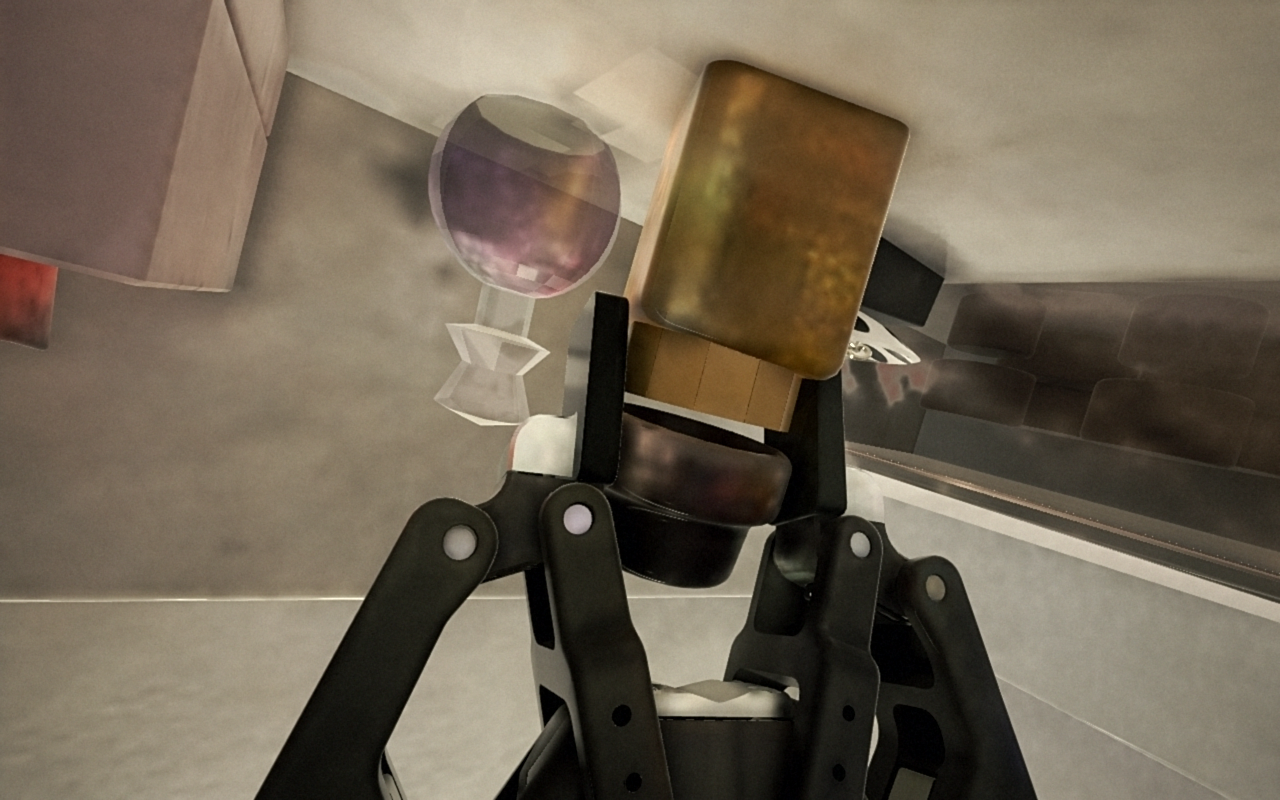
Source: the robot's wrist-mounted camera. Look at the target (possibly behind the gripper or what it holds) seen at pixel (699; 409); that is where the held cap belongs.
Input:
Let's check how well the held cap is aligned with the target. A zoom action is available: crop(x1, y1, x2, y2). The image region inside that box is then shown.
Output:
crop(520, 320, 850, 650)
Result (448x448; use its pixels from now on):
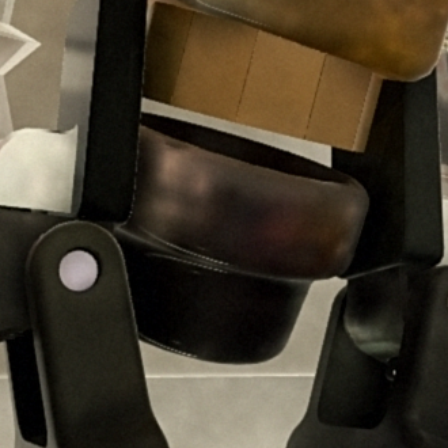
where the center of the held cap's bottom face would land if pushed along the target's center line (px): (239, 120)
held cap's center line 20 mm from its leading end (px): (199, 259)
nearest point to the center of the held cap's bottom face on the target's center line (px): (238, 144)
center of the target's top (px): (244, 121)
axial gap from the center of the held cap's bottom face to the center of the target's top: 4 mm
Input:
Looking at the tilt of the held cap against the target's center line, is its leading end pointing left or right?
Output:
right
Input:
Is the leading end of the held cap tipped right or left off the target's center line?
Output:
right
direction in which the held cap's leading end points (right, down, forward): [0.28, -0.96, -0.08]
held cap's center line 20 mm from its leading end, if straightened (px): (203, 262)
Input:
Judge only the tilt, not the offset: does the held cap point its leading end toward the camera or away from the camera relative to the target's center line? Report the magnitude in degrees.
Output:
toward, 3°
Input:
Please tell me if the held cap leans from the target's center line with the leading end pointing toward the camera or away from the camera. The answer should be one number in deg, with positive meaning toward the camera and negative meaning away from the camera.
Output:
+3
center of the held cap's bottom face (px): (233, 143)
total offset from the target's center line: 1 mm
